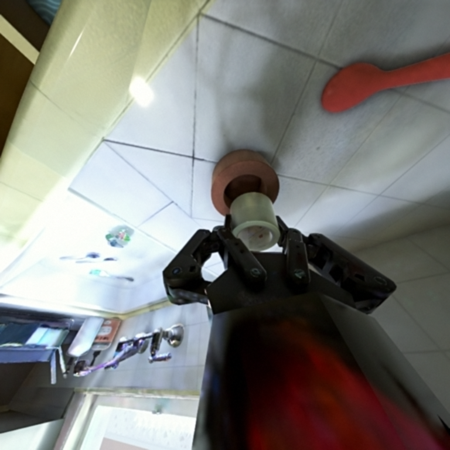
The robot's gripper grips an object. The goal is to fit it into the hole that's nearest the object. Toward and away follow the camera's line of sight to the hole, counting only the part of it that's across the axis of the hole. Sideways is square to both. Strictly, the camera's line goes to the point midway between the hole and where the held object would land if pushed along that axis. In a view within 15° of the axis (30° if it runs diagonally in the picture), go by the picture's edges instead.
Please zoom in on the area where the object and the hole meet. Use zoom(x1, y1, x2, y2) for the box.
zoom(200, 160, 300, 260)
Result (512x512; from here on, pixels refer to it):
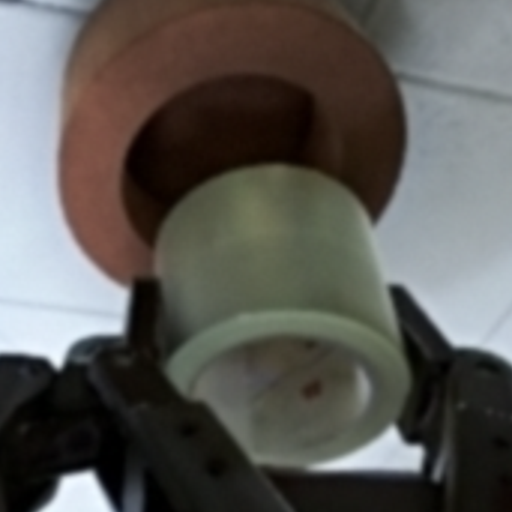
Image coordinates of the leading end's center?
(261, 256)
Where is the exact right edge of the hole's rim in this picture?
(342, 144)
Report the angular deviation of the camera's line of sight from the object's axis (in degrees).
41
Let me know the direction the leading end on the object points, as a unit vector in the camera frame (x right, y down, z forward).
[0.05, -0.73, 0.68]
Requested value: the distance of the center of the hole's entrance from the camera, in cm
18.0 cm
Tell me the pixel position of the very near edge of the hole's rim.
(199, 81)
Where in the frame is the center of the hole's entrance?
(230, 183)
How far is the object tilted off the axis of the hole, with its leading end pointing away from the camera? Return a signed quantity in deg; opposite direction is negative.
0
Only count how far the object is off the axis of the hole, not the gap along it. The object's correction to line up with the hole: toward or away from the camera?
Toward
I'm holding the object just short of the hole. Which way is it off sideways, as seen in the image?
Right.
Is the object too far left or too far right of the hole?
right
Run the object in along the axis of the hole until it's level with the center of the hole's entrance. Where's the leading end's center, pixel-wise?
(254, 234)
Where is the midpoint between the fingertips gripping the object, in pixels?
(260, 310)
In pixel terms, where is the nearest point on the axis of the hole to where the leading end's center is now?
(237, 205)
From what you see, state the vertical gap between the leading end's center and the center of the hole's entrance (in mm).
10.1
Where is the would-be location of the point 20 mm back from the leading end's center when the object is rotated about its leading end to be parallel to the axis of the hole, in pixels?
(276, 307)
